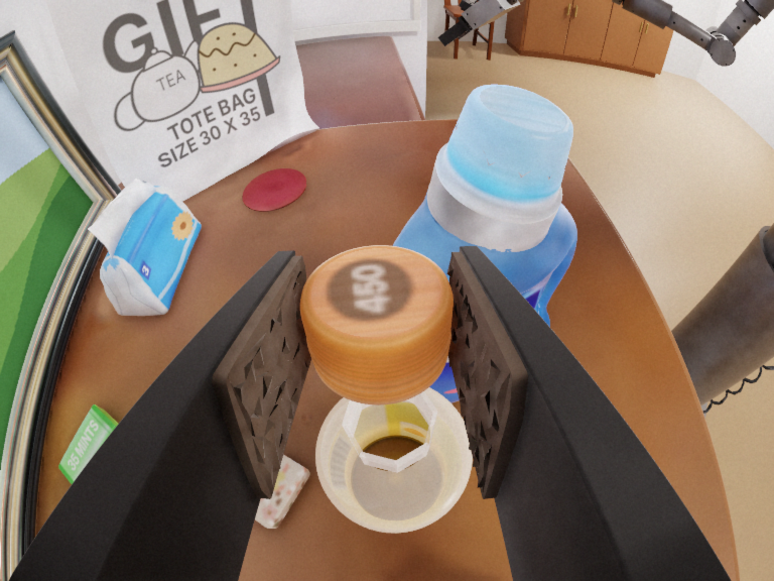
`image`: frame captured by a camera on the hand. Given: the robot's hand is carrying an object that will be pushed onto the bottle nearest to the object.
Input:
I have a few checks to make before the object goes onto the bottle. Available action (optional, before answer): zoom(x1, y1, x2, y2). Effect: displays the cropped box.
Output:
zoom(240, 220, 530, 510)
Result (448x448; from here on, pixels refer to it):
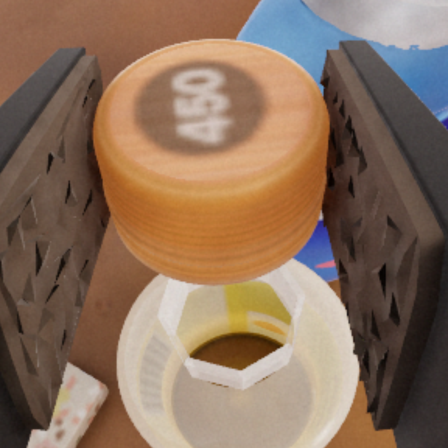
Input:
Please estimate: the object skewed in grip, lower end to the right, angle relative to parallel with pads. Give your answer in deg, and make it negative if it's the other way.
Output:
1
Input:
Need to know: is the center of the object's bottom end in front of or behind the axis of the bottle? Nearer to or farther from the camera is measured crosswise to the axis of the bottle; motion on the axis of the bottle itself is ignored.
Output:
Behind
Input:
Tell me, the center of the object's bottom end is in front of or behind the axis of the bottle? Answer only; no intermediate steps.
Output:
Behind
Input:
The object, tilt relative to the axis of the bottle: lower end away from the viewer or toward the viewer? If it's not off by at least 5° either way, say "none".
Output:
Toward
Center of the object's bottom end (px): [216, 195]
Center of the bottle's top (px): [231, 306]
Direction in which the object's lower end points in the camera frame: [0.04, 0.73, 0.68]
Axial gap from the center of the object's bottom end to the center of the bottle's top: 22.4 mm
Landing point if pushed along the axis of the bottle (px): [222, 249]
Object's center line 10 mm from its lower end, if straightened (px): [212, 161]
